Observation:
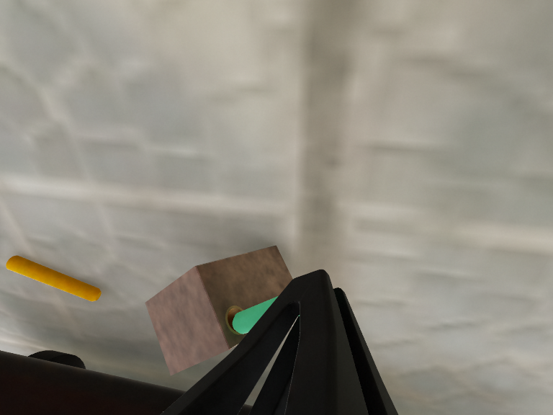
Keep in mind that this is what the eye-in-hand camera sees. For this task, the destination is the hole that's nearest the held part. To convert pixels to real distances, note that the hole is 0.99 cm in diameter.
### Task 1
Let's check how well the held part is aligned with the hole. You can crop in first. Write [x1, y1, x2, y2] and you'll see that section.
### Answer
[180, 290, 280, 390]
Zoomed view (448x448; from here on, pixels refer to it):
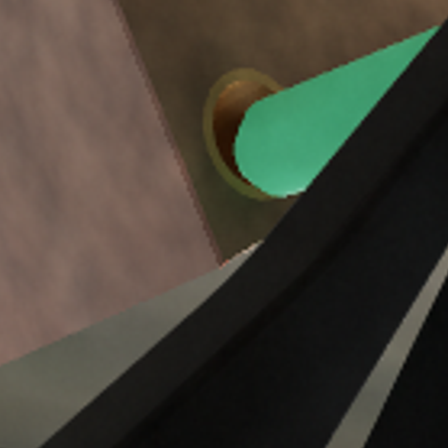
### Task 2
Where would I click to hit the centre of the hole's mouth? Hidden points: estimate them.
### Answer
(255, 132)
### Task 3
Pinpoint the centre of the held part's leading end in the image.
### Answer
(254, 154)
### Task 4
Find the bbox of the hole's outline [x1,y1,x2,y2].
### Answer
[212, 80, 295, 187]
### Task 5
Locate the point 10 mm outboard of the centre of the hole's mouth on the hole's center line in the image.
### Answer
(324, 97)
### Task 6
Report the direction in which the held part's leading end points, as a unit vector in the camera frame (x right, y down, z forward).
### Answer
[-0.76, 0.43, 0.48]
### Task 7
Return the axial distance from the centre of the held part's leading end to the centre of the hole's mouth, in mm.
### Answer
1 mm
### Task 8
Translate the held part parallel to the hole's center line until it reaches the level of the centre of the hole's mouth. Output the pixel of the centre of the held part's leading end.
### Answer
(247, 158)
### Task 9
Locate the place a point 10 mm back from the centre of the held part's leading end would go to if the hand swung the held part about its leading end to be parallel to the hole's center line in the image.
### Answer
(325, 118)
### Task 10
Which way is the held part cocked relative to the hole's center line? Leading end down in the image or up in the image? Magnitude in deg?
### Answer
Up, 4.6°
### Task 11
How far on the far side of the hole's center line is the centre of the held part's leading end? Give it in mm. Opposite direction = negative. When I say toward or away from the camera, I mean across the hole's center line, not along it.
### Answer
-2
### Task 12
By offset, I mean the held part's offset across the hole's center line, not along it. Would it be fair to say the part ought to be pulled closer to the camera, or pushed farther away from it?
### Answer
pushed
